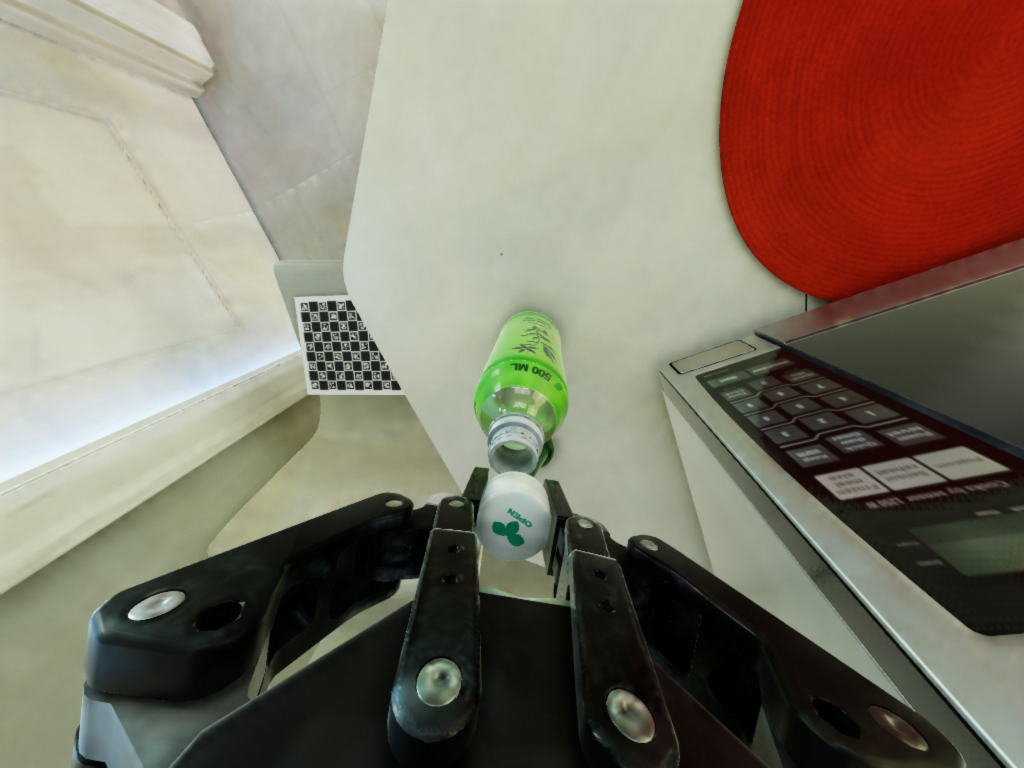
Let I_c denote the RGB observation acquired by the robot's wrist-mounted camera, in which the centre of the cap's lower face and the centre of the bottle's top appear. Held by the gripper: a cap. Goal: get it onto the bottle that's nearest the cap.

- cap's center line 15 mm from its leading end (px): (513, 523)
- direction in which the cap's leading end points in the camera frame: [0.02, -0.12, 0.99]
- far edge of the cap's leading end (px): (510, 535)
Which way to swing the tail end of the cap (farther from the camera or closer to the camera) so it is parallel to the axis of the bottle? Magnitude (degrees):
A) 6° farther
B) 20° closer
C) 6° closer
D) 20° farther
D
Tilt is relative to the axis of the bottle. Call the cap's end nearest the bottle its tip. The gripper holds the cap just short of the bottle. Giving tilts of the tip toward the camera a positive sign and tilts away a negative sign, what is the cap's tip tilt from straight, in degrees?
-20°
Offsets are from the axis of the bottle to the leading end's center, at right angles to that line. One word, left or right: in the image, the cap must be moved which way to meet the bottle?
left
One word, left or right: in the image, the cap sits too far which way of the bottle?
right
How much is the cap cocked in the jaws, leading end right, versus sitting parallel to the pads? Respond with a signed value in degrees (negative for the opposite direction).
0
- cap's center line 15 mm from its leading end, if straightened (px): (510, 534)
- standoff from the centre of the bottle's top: 26.7 mm
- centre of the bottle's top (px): (512, 460)
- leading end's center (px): (514, 503)
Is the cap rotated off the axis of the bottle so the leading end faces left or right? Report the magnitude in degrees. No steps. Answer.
left, 2°
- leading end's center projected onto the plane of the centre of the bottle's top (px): (518, 461)
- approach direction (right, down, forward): [0.10, -0.44, 0.89]
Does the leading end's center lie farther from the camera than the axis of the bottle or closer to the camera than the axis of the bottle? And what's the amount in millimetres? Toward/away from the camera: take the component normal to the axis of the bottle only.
farther, 0.5 mm
